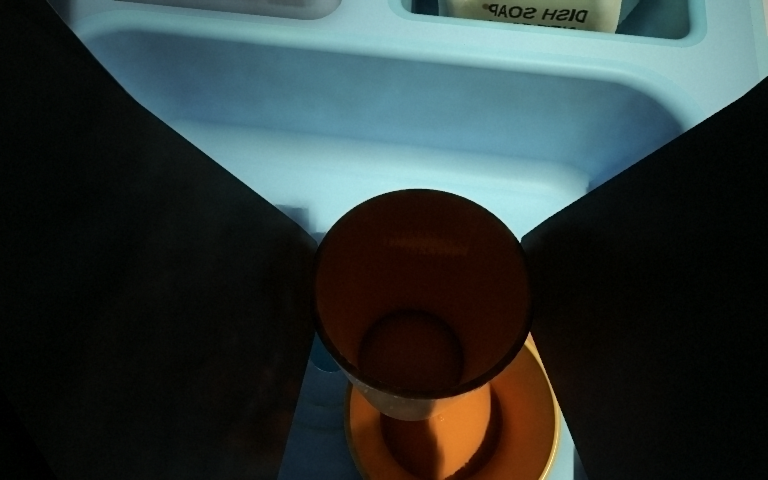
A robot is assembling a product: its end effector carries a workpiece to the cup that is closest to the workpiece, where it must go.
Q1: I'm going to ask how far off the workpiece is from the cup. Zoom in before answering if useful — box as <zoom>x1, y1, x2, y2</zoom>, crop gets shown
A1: <zoom>160, 40, 600, 480</zoom>
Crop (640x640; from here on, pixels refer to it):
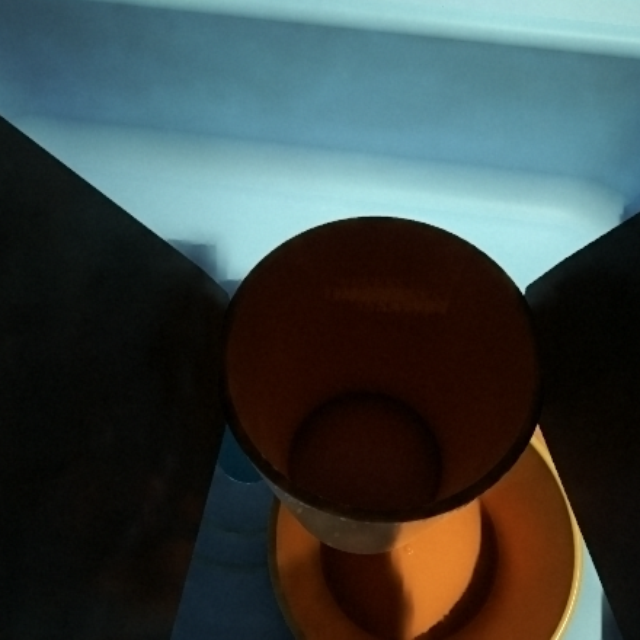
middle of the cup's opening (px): (423, 537)
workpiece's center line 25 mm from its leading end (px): (370, 424)
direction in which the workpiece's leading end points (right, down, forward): [0.00, 0.47, 0.88]
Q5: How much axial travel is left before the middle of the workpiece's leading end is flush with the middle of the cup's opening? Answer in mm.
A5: Hard to tell when looking along the axis: probably 4 to 20 mm. A look from the side would settle it.
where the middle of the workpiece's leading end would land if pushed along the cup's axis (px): (363, 474)
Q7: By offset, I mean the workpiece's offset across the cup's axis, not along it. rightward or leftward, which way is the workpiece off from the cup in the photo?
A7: leftward
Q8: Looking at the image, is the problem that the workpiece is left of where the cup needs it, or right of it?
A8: It's left of it.
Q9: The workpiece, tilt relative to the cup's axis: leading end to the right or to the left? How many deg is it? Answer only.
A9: 1 degree left
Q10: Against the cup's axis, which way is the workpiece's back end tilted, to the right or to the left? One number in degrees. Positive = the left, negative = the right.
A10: -1
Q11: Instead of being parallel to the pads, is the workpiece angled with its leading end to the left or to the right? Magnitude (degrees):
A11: 2 degrees left
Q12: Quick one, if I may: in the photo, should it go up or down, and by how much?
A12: Down, 11.6 mm
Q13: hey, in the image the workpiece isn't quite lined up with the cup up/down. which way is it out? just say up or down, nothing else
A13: up
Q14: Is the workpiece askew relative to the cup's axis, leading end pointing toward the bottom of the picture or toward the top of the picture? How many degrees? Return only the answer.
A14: 8 degrees down
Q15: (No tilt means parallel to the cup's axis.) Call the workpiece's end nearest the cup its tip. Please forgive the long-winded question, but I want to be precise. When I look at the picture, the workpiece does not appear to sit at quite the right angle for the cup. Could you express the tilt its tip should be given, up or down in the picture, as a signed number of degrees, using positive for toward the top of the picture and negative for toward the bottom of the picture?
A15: +8°
